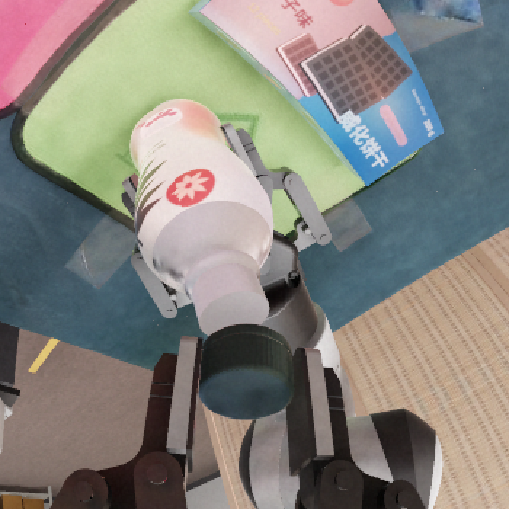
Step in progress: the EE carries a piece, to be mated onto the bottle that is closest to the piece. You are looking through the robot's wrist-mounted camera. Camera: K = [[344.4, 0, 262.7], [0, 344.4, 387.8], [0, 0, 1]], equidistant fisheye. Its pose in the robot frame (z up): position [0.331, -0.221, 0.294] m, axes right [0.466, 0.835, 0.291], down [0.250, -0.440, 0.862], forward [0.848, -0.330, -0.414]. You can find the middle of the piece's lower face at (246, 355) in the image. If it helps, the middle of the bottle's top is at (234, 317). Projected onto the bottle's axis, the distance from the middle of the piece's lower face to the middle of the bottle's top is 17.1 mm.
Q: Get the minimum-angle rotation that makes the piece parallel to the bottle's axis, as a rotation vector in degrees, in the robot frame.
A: [-8, 15, 0]
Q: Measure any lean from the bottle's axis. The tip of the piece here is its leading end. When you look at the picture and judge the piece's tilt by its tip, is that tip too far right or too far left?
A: The tip is too far right.
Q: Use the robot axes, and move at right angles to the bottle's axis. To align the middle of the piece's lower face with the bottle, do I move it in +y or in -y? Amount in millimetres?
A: +y, 1 mm
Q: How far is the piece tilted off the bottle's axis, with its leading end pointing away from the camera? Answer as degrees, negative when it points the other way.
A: 11
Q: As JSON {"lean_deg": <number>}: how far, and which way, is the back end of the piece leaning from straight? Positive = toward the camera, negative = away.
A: {"lean_deg": 11}
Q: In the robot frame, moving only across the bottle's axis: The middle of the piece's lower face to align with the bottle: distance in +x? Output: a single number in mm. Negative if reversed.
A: 0
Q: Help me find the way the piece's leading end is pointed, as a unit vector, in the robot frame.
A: [0.26, 0.14, -0.95]
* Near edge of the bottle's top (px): (227, 294)
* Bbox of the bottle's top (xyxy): [199, 291, 269, 339]
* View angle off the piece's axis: 50 degrees
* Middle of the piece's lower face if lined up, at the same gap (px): (247, 354)
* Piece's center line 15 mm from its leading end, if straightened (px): (258, 393)
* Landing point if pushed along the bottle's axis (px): (233, 317)
